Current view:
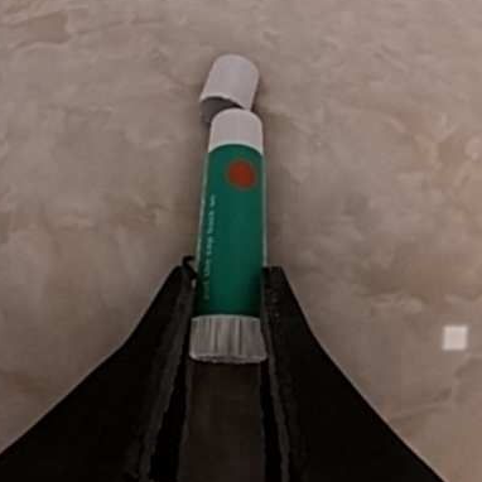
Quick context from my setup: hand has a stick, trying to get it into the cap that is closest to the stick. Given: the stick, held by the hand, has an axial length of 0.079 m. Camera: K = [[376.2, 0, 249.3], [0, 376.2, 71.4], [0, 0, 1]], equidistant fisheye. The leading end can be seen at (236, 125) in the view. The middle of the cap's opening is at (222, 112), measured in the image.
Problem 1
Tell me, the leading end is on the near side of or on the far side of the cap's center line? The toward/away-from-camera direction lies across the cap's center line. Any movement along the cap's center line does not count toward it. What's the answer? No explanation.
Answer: near side

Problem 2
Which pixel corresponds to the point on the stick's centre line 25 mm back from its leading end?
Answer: (234, 184)

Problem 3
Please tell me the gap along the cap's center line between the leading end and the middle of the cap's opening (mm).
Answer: 5

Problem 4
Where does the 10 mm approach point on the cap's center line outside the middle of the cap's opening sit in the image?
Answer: (214, 134)

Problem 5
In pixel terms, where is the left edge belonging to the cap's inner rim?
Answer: (198, 105)

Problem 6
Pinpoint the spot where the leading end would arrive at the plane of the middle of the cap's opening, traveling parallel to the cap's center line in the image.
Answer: (240, 113)

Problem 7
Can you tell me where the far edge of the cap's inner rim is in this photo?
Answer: (218, 125)

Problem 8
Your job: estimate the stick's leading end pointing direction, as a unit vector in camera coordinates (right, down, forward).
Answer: [0.01, -0.64, 0.77]

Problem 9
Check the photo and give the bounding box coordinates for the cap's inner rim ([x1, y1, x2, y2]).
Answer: [199, 96, 246, 127]

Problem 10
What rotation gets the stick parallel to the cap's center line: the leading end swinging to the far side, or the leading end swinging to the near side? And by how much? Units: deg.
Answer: 9° to the near side

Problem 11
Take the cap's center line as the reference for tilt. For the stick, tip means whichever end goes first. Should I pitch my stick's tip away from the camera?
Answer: No.

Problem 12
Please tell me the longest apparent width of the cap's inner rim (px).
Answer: 49

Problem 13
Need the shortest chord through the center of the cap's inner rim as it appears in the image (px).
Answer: 28

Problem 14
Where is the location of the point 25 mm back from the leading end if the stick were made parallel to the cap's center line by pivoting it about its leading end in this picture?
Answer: (218, 186)

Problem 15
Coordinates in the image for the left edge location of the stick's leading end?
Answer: (212, 121)
